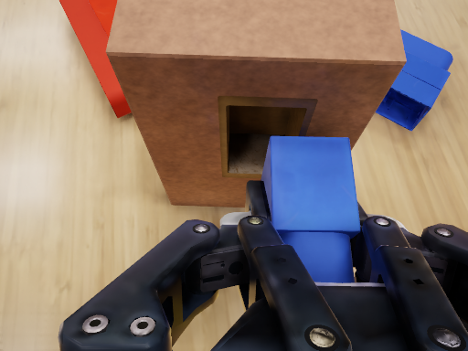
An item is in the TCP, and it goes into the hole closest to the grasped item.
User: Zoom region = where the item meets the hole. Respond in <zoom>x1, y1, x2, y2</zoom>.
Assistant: <zoom>130, 70, 410, 350</zoom>
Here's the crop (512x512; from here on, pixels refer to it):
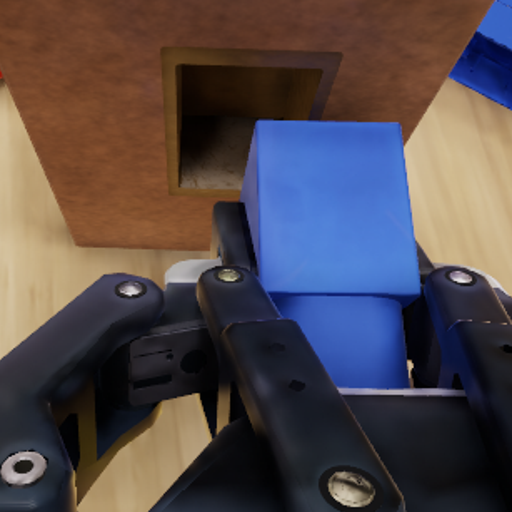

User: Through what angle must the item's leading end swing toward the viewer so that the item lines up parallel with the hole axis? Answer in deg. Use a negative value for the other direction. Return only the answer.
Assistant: -1

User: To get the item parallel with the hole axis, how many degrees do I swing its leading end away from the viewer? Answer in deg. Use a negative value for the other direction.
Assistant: 1

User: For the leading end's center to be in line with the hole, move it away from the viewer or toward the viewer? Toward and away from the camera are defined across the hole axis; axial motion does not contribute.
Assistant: Toward

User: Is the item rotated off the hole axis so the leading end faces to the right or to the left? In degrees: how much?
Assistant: 1° left

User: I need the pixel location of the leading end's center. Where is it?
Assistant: (303, 181)

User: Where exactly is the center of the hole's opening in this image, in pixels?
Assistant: (239, 138)

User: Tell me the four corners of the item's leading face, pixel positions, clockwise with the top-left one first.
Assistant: (256, 119), (401, 121), (337, 226), (233, 224)

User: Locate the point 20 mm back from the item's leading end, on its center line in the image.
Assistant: (308, 256)

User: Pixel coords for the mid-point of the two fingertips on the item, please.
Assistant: (302, 241)

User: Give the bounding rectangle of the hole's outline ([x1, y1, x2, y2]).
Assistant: [175, 63, 324, 191]

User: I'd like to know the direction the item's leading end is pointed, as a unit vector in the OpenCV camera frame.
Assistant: [0.01, -0.92, 0.40]

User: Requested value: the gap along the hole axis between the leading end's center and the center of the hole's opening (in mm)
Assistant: 11.2

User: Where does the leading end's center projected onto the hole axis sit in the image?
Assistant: (238, 176)

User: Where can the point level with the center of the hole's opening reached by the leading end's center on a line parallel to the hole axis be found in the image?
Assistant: (302, 143)
